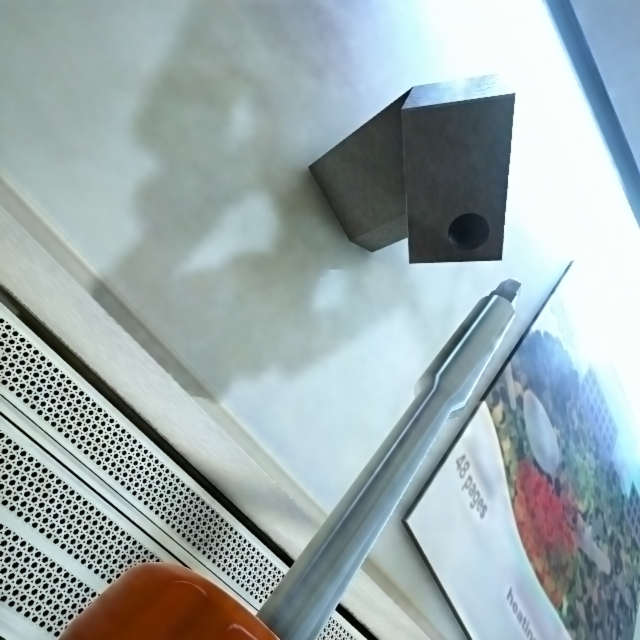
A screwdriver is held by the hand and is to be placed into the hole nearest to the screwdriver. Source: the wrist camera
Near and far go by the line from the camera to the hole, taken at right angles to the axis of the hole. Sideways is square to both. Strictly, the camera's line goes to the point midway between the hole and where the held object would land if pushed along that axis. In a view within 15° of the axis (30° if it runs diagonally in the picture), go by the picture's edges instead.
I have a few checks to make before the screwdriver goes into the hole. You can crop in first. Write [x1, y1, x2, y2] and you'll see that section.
[390, 150, 620, 380]
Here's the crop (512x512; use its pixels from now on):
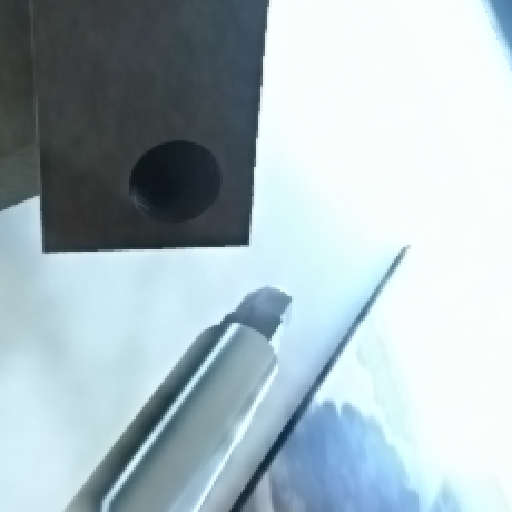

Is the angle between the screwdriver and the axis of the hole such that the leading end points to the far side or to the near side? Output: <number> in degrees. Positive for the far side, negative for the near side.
13

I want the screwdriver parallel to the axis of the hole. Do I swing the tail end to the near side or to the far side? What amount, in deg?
far side, 13 degrees

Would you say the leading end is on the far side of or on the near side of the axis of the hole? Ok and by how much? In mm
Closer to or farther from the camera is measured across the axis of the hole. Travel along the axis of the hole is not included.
far side, 17 mm

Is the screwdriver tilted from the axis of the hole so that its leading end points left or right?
right

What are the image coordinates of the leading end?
[278, 293]

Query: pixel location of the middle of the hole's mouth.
[174, 182]

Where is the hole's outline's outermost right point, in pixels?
[221, 171]

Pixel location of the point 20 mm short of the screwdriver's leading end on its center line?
[236, 355]

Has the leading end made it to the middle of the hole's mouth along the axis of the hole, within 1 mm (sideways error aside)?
yes

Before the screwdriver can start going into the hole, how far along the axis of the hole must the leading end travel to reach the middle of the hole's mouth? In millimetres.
0 mm

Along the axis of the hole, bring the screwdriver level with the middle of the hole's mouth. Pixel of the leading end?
[277, 291]

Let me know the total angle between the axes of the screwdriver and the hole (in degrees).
21 degrees

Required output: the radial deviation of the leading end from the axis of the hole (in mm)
19 mm
